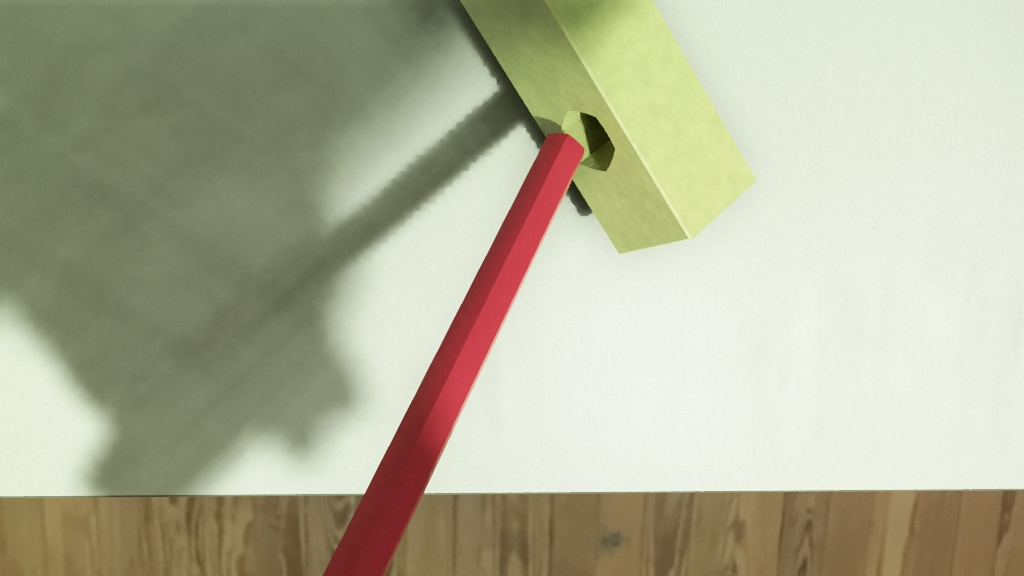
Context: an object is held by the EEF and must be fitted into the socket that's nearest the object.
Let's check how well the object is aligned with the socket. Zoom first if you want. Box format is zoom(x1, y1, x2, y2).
zoom(440, 30, 660, 250)
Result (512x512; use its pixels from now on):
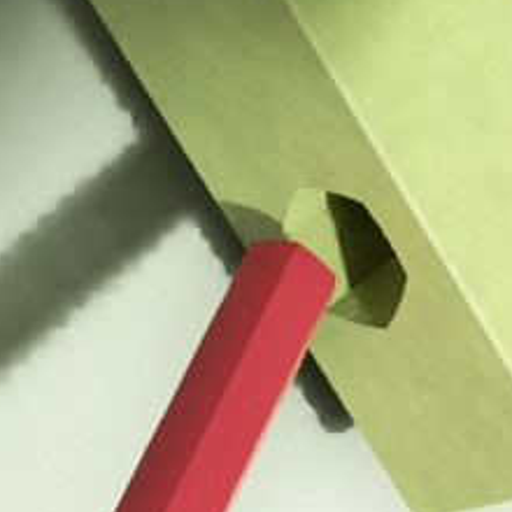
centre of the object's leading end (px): (289, 275)
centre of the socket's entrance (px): (342, 258)
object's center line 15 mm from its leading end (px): (222, 410)
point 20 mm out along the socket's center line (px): (171, 387)
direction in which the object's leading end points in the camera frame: [0.38, -0.79, 0.49]
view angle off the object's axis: 51.2 degrees
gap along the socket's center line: 3.1 mm
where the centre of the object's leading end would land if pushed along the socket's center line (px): (314, 256)
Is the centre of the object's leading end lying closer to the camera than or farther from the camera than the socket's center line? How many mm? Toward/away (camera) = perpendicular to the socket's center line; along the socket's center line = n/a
farther, 2.9 mm
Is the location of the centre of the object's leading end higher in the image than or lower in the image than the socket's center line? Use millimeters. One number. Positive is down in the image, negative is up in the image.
-1.5
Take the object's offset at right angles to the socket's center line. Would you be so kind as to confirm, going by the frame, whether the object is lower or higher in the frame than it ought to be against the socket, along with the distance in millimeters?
Higher, 1.5 mm
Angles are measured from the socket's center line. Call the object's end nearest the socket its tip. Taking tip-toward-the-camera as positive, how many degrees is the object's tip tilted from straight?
-7.9 degrees
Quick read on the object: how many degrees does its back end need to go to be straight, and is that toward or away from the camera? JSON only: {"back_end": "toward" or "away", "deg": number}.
{"back_end": "away", "deg": 7.9}
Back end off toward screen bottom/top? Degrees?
Toward screen bottom, 21.0°
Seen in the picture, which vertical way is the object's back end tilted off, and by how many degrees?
Down, 21.0°
